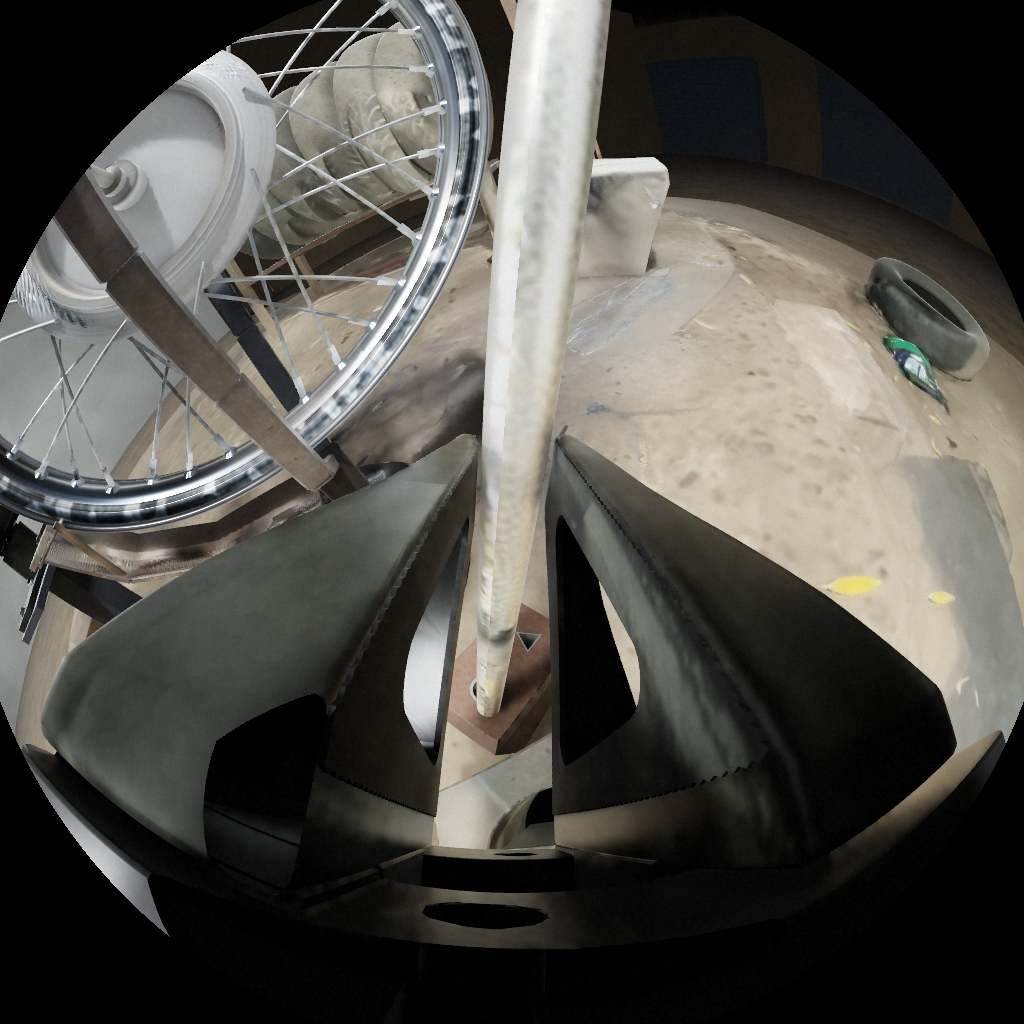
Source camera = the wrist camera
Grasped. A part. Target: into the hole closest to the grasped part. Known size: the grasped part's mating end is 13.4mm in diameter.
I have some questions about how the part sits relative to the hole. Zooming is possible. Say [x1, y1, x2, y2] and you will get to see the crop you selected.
[440, 640, 560, 760]
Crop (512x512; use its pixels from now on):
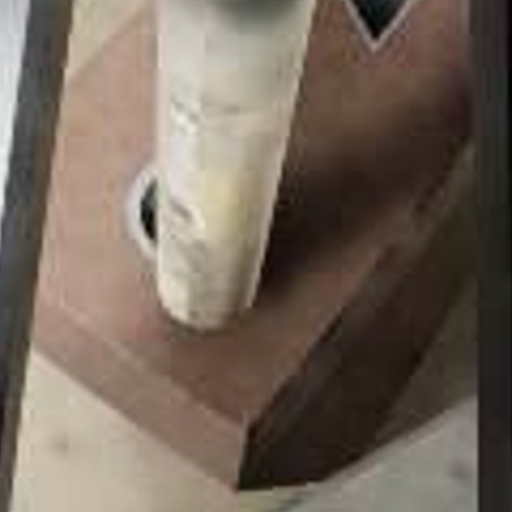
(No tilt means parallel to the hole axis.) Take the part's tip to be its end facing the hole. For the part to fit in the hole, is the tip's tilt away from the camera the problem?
Yes
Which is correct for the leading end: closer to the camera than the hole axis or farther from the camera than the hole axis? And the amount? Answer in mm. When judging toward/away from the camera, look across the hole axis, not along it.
closer, 10.8 mm
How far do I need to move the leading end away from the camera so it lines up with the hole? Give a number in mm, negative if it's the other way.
10.8
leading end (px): [207, 281]
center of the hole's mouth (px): [199, 211]
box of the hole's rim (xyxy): [140, 160, 258, 265]
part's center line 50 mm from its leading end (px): [222, 156]
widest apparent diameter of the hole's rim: 119 px
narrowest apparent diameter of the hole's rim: 104 px
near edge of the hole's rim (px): [194, 265]
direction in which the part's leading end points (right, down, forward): [-0.09, 0.71, 0.70]
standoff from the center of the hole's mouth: 0.6 mm
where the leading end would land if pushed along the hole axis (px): [207, 283]
